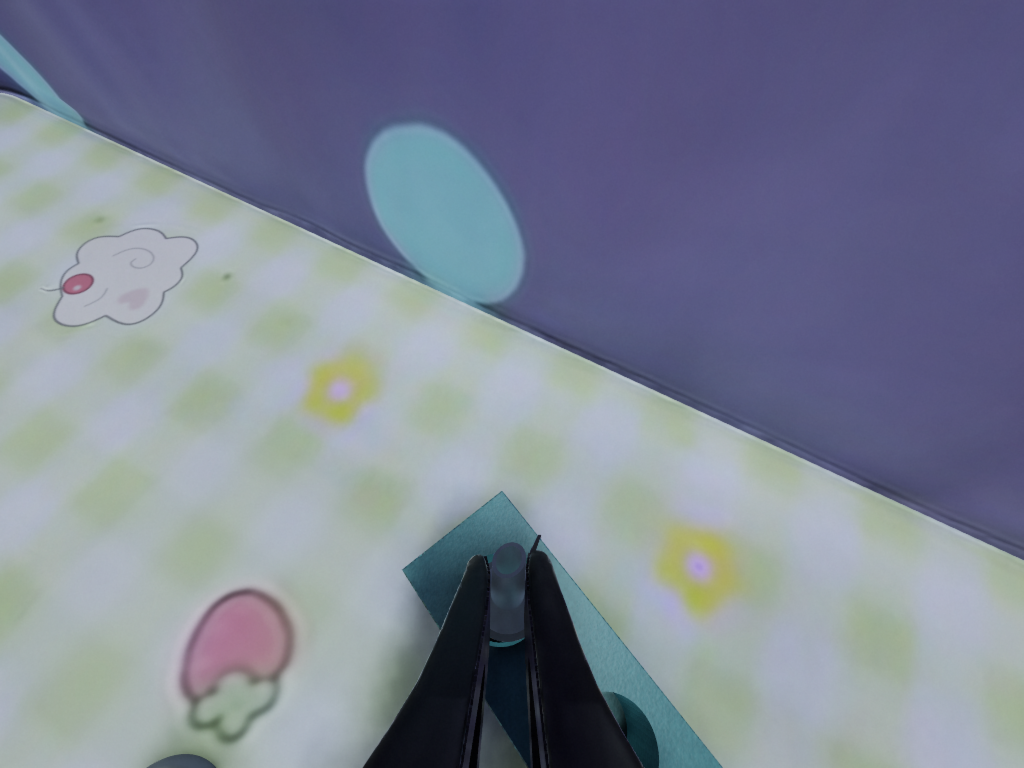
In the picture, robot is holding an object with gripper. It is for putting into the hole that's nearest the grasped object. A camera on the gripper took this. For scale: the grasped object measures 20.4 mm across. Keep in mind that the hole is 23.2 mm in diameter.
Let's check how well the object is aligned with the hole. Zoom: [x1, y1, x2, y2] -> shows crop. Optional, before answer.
[430, 510, 590, 670]
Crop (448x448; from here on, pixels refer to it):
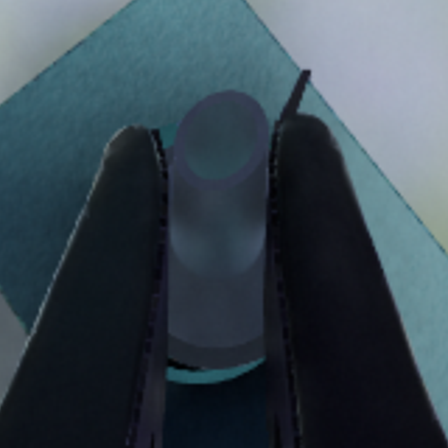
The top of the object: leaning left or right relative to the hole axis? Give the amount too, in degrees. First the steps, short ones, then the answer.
Bottom at [216, 247]
30 mm back along its center line: [218, 186]
If it were straight, that would be at [224, 227]
The difference has a component of 6.4 px left
At about 13.16 px/mm, that's 6.4 / 13.16 = 0.5 mm
Its top leans asin(0.5 / 30) = 1° that way, so its bottom points right
=> left, 1°
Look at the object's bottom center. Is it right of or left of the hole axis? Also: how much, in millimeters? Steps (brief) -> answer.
Bottom at [216, 247], hole at [199, 245]
Gap along the axis ≈ 1.7 mm
Pushed straight in, it lands at [216, 248]
Its miss has a component of 17.6 px right
Scale that way ≈ 10.16 px/mm
Offset = 17.6 / 10.16 = 1.7 mm
=> right, 1.7 mm
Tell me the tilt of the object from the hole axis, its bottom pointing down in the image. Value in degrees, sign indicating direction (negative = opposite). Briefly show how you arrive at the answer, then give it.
Bottom at [216, 247]
30 mm back along its center line: [218, 186]
If it were straight, that would be at [224, 227]
The difference has a component of 40.8 px up in the image
At about 14.49 px/mm, that's 40.8 / 14.49 = 2.8 mm
Its top leans asin(2.8 / 30) = 5° that way, so its bottom points down in the image
=> 5
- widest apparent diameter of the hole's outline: 264 px
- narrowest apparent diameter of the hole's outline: 236 px
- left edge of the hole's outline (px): [80, 245]
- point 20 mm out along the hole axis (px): [200, 232]
